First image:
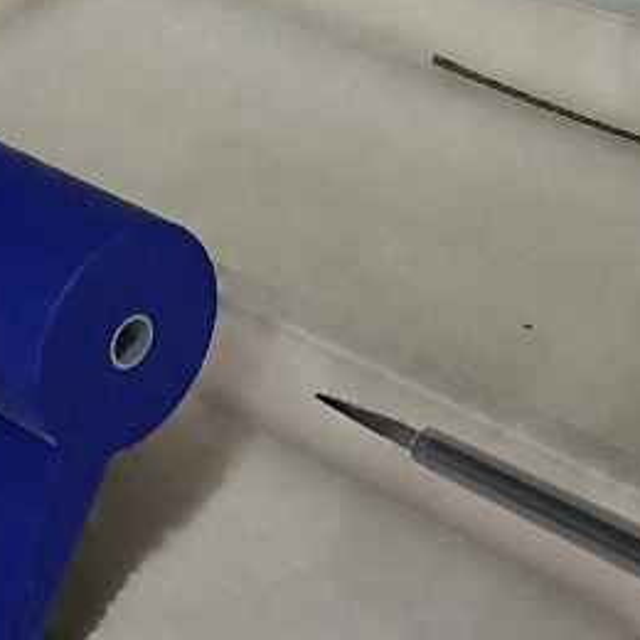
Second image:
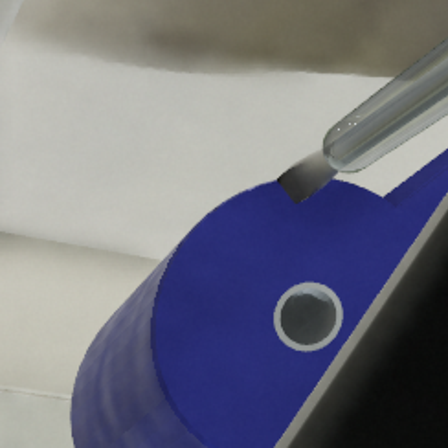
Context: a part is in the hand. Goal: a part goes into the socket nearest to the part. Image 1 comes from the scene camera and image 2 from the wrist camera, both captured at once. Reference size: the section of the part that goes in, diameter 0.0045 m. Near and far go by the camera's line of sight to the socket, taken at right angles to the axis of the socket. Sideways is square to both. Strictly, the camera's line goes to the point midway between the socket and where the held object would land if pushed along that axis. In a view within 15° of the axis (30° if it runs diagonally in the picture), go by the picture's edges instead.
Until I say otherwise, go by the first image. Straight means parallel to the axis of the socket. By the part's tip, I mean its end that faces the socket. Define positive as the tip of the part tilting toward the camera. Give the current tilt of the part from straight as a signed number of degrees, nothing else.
-4
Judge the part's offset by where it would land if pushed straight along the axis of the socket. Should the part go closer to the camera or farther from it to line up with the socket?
Closer
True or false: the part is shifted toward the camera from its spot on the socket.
False
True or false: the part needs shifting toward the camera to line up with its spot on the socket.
True
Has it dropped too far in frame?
No
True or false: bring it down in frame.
True
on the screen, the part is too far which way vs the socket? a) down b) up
b
